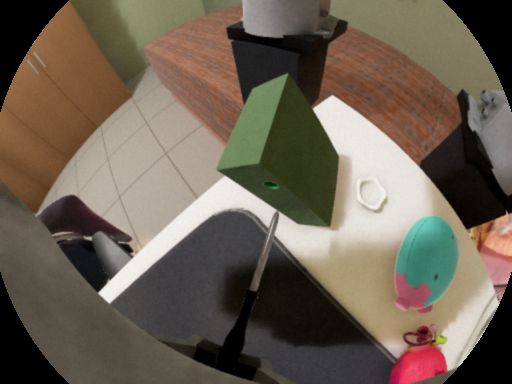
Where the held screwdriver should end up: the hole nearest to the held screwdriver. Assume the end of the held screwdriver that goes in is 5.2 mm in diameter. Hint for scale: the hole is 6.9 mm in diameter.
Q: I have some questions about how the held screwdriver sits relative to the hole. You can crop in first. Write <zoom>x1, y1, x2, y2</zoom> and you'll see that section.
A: <zoom>230, 170, 340, 280</zoom>
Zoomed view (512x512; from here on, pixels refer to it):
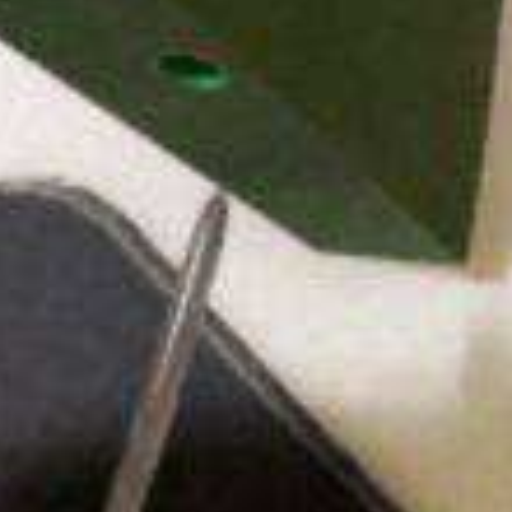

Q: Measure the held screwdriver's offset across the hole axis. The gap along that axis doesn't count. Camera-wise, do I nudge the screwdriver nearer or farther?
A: nearer

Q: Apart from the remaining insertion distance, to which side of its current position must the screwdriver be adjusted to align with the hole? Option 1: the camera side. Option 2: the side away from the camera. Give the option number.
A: 1

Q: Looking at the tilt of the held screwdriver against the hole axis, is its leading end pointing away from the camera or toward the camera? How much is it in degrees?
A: 1 degree toward
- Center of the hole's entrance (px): (191, 71)
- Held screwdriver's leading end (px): (222, 188)
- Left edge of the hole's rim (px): (155, 61)
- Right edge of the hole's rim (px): (226, 80)
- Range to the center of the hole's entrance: 8.1 cm
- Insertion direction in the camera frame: [0.28, -0.91, 0.32]
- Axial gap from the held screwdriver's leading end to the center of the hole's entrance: 9.2 mm
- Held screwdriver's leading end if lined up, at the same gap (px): (165, 162)
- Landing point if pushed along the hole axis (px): (245, 99)
